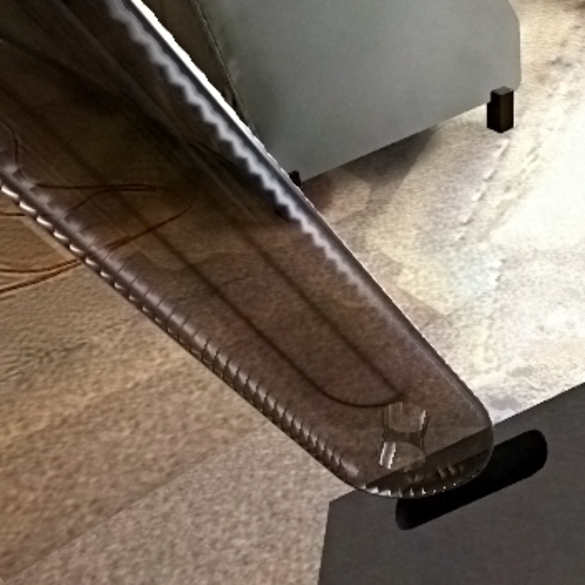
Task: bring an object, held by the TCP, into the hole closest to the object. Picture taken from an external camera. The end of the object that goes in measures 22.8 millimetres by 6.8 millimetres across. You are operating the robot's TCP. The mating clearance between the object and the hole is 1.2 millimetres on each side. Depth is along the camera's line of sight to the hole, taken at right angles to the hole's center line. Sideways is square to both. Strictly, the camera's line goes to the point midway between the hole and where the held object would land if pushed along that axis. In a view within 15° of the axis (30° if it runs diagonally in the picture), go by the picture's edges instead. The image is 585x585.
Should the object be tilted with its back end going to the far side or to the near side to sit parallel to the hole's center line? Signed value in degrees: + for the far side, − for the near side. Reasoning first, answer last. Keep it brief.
If it were straight, the object would be seen about 53° from end-on
It's seen about 48° from end-on
Its back end leans 53 - 48 = 5° to the near side, so its leading end points to the far side
Answer: +5
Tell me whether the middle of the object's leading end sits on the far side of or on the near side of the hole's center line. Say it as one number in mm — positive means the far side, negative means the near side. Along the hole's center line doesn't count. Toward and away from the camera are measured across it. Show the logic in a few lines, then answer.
Leading end at (447, 478), hole at (469, 479)
Gap along the axis ≈ 3.1 mm
Pushed straight in, it lands at (458, 491)
Its miss has a component of 2.4 px to the near side
Scale that way ≈ 4.32 px/mm
Offset = 2.4 / 4.32 = 0.6 mm
Answer: -0.6
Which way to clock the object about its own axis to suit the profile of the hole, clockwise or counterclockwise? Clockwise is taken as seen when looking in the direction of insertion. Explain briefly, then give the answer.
Across its leading end, its midline runs from (406, 491) to (490, 465)
Matched to the hole, that would run from (406, 497) to (489, 459)
So it's rolled about 9° clockwise
Answer: Counterclockwise
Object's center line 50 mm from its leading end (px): (140, 172)
